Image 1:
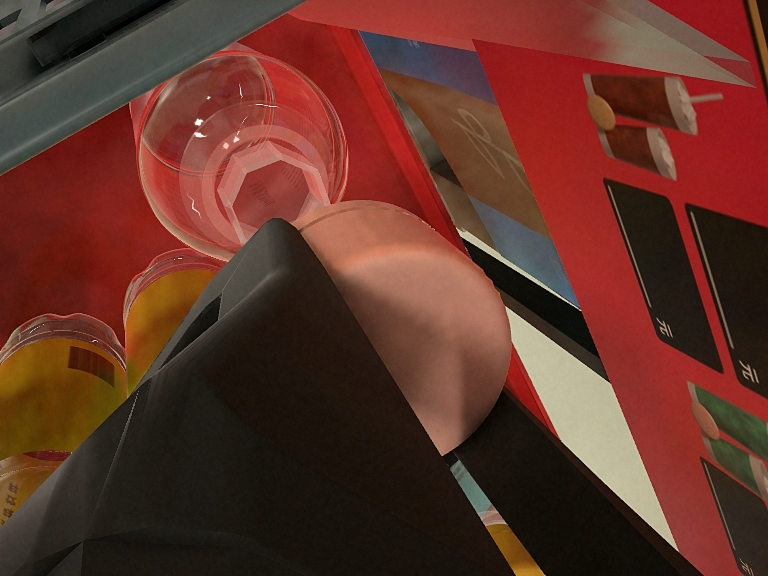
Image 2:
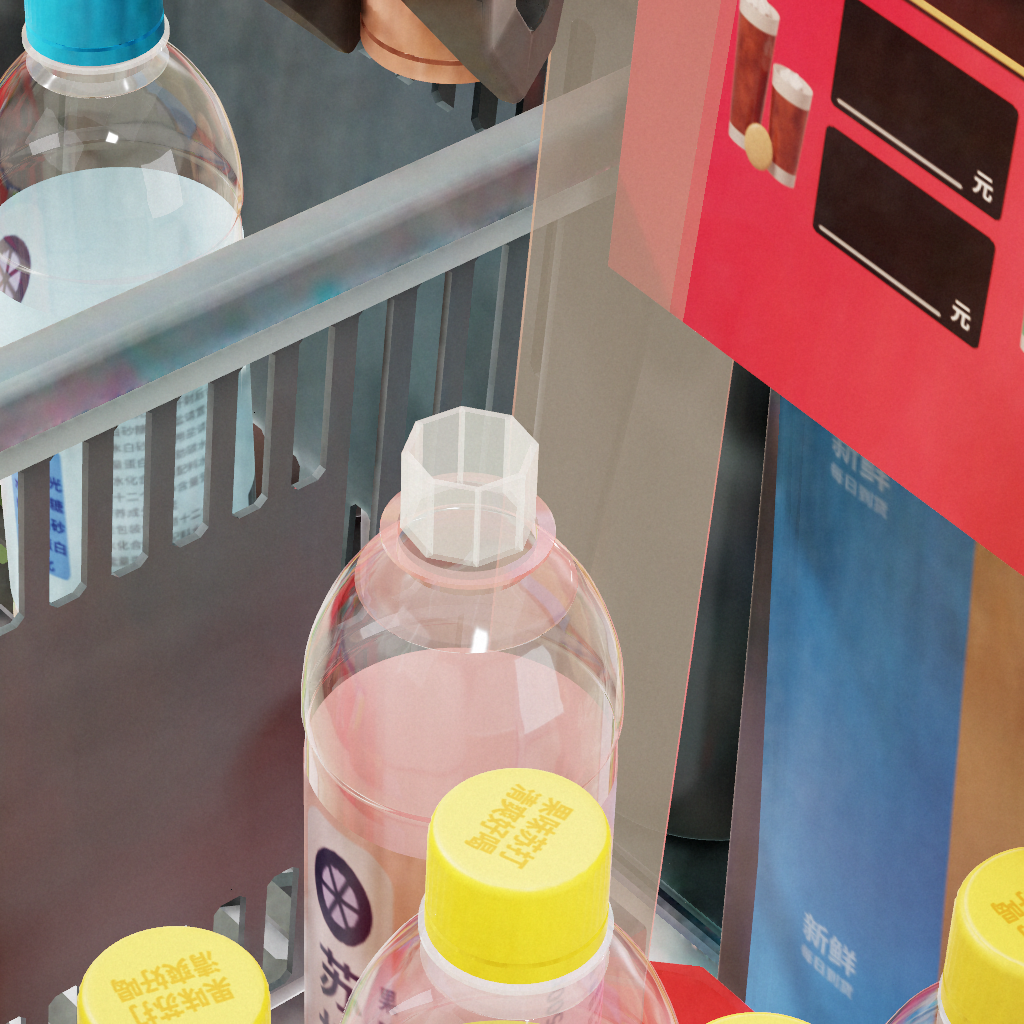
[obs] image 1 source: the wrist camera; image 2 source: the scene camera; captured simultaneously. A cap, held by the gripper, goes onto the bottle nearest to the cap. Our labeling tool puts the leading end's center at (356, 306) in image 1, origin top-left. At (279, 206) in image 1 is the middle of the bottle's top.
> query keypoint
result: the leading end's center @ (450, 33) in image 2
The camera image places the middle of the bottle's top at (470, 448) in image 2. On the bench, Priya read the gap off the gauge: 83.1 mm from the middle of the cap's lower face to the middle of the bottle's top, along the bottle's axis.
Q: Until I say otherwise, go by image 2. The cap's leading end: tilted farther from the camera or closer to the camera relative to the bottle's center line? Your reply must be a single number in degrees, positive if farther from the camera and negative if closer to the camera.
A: 0
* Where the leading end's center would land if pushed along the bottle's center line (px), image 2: (440, 428)

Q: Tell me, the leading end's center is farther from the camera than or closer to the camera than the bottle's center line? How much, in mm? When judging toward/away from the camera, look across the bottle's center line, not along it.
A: Farther, 5 mm
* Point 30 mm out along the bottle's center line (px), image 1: (306, 242)
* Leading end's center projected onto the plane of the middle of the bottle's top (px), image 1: (260, 179)

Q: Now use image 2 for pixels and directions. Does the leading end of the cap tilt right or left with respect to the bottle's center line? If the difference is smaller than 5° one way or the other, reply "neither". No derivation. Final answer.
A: neither
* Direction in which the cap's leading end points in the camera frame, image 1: [-0.28, -0.32, 0.91]
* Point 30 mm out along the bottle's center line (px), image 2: (474, 312)
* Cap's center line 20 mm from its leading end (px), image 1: (399, 366)
